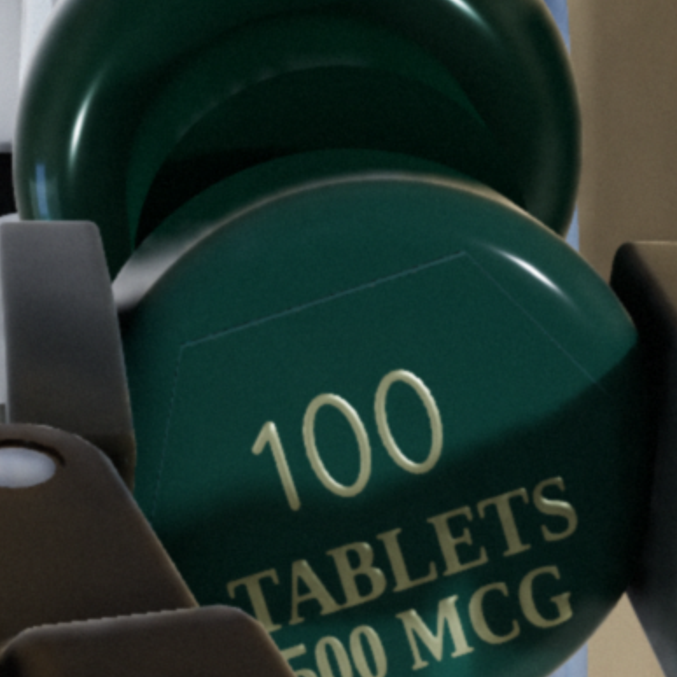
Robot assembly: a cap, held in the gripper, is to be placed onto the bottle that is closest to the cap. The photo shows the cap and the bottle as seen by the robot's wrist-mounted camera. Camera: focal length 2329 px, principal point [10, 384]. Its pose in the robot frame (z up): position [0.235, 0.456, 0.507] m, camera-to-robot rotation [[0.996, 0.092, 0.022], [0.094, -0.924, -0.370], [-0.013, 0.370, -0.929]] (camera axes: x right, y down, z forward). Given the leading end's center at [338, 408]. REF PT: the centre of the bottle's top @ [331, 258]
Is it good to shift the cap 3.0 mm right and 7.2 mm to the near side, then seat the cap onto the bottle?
No. Tilt the cap's tail end 4° left and 6° to the far side, pivoting on its leading end. Then make that move, and slide it straight on.
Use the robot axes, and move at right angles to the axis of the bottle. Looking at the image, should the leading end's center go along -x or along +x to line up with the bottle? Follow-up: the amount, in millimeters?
-x, 0.4 mm
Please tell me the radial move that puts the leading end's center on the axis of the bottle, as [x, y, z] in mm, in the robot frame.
[-0.4, 7.8, 0.0]
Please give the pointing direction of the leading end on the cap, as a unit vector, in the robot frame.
[-0.01, -0.13, -0.99]
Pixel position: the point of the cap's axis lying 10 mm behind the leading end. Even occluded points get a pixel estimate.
[359, 444]
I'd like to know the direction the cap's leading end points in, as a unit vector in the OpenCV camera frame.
[-0.01, -0.25, 0.97]
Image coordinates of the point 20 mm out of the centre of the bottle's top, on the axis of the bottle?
[363, 349]
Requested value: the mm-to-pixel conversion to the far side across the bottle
12.0
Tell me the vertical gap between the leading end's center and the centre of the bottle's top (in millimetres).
11.9 mm
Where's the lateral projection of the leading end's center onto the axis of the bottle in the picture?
[349, 310]
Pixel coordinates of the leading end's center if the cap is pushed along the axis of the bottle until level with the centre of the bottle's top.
[321, 351]
